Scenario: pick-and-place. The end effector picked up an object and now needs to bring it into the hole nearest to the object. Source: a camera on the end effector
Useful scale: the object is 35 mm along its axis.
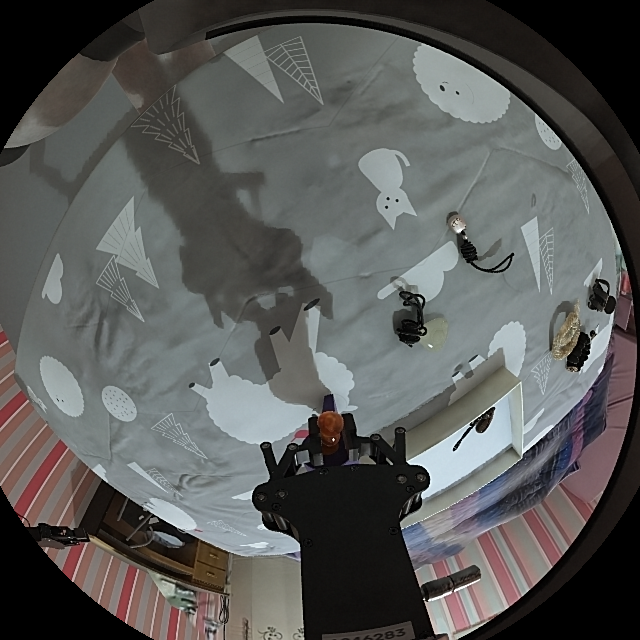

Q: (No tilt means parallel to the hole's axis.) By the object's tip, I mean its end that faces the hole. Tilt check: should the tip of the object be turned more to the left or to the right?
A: right
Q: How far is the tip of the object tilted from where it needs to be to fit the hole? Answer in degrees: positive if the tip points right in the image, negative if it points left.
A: -10°
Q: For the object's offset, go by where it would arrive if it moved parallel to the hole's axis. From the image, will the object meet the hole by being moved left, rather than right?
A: Yes
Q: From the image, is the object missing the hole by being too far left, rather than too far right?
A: No
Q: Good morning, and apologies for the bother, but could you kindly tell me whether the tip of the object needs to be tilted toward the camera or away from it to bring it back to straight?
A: Toward
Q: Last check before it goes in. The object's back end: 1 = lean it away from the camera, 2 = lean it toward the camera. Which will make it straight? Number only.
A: 1
